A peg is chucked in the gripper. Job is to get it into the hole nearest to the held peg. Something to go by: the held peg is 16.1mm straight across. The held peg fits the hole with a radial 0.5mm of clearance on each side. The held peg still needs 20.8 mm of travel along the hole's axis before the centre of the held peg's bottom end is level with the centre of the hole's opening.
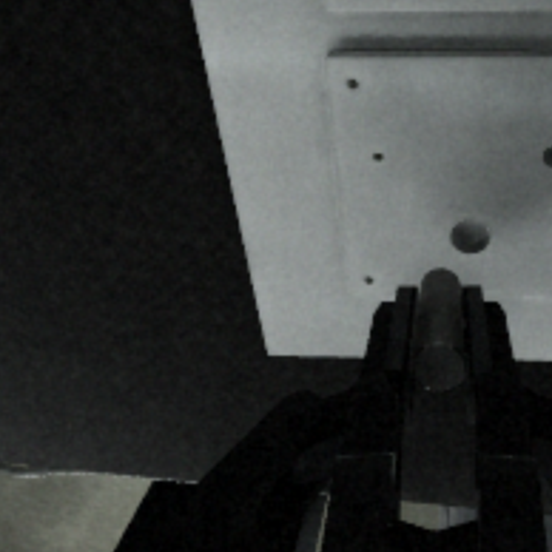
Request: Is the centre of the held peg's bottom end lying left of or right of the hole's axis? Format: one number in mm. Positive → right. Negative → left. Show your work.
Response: Leading end at [440, 286], hole at [470, 237]
Gap along the axis ≈ 20.8 mm
Pushed straight in, it lands at [441, 254]
Its miss has a component of 30.0 px left
Scale that way ≈ 2.32 px/mm
Offset = 30.0 / 2.32 = 12.9 mm
=> -12.9
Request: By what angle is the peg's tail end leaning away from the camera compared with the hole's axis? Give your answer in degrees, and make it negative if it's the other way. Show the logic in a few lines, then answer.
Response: Leading end at [440, 286]
30 mm back along its center line: [439, 330]
If it were straight, that would be at [439, 345]
The difference has a component of 14.1 px towards the camera
At about 2.24 px/mm, that's 14.1 / 2.24 = 6.3 mm
Its tail end leans asin(6.3 / 30) = 12° that way, so its leading end points away from the camera
=> -12
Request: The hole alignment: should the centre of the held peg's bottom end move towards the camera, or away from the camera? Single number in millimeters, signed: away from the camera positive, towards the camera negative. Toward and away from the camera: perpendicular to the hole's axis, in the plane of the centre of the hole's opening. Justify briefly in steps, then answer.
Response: Leading end at [440, 286], hole at [470, 237]
Gap along the axis ≈ 20.8 mm
Pushed straight in, it lands at [441, 254]
Its miss has a component of 17.2 px away from the camera
Scale that way ≈ 1.93 px/mm
Offset = 17.2 / 1.93 = 8.9 mm
=> -8.9
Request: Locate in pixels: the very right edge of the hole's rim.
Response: [491, 236]
